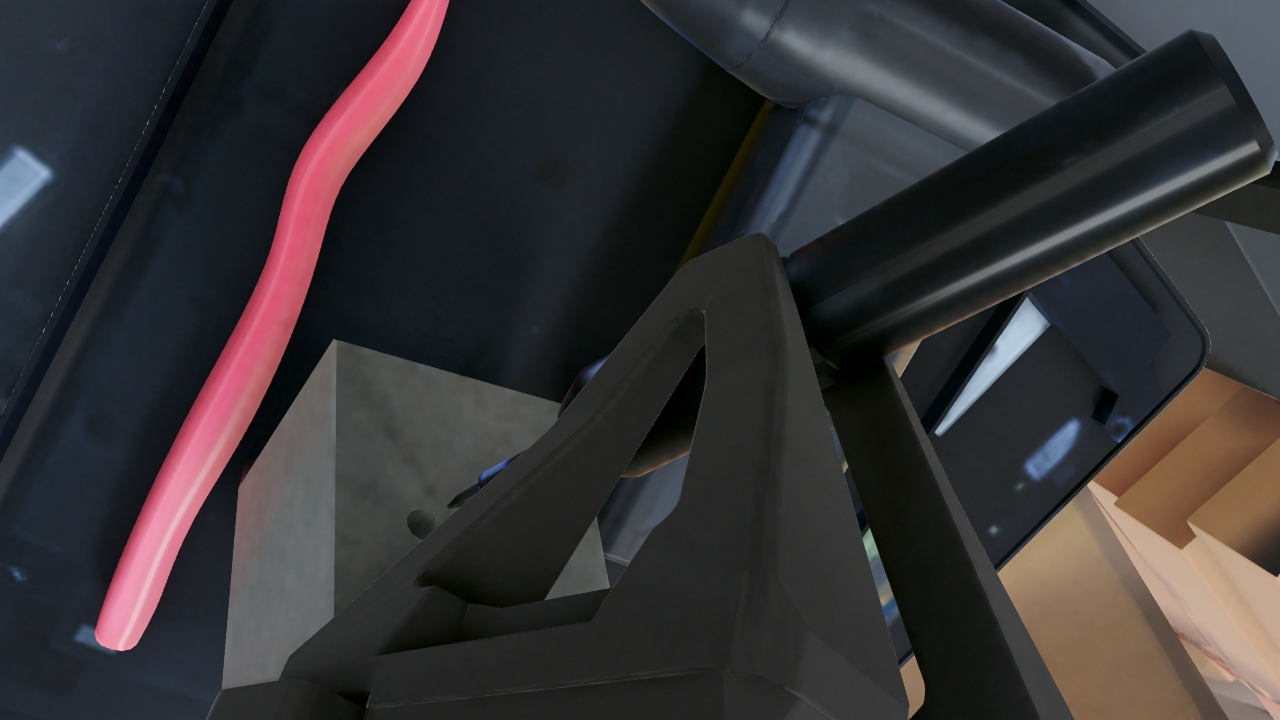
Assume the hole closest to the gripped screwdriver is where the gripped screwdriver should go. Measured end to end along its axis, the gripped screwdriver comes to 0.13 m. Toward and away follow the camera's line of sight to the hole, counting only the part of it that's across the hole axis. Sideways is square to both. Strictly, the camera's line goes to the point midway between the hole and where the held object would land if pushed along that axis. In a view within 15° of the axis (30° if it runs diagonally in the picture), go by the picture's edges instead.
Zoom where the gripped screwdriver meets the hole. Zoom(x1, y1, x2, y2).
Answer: zoom(370, 430, 510, 570)
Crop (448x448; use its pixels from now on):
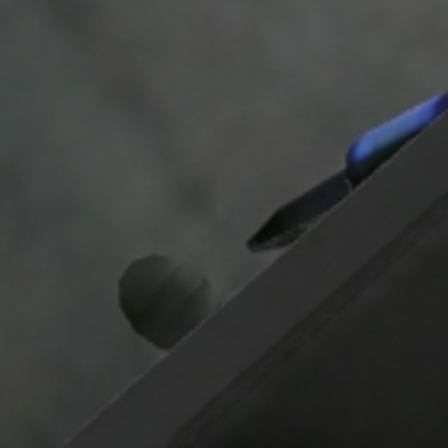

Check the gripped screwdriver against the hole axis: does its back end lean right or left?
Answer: Right

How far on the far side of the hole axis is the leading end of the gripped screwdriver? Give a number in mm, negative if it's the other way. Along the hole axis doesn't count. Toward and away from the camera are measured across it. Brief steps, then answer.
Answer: Leading end at [252, 246], hole at [170, 303]
Gap along the axis ≈ 1.5 mm
Pushed straight in, it lands at [239, 261]
Its miss has a component of 76.7 px away from the camera
Scale that way ≈ 14.17 px/mm
Offset = 76.7 / 14.17 = 5.4 mm
=> 5.4

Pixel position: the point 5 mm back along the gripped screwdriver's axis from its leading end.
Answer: [315, 213]

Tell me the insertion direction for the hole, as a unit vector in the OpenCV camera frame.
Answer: [-0.57, 0.62, 0.55]

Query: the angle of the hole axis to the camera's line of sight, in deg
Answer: 42

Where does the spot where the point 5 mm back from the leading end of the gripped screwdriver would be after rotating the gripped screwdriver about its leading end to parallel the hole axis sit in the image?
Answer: [296, 195]

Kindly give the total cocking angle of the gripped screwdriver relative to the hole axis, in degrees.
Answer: 16
